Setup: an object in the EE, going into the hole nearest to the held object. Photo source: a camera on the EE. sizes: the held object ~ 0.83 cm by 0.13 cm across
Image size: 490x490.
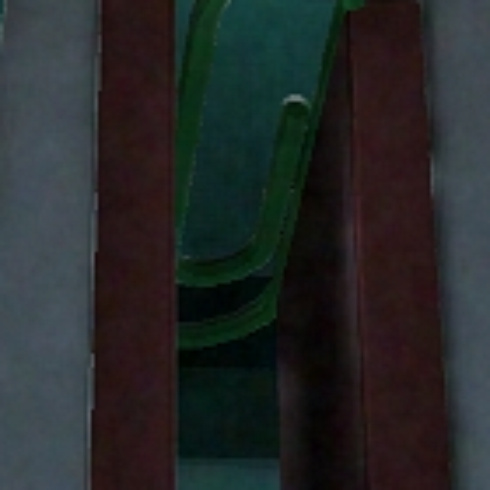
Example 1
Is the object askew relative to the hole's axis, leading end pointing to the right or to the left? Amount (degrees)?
0°
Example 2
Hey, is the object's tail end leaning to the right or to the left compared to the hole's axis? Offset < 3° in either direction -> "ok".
ok
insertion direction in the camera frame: [-0.08, 0.59, 0.80]
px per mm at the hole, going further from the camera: 18.5
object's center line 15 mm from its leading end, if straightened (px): [229, 172]
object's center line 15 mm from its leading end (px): [233, 166]
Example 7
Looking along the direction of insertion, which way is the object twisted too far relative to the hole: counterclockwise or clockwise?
counterclockwise
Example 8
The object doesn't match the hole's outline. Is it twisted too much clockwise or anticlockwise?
anticlockwise
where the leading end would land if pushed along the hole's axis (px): [197, 352]
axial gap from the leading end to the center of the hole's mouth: 1 mm
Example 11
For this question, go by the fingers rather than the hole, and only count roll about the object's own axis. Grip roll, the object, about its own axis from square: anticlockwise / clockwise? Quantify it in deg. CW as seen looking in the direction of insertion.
anticlockwise, 11°
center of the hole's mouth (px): [195, 319]
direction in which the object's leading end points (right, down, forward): [-0.10, 0.61, 0.79]
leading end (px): [199, 341]
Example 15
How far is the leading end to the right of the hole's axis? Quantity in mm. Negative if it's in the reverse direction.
0
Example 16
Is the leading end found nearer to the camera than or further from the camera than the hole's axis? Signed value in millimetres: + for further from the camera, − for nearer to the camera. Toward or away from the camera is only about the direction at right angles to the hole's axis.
-2
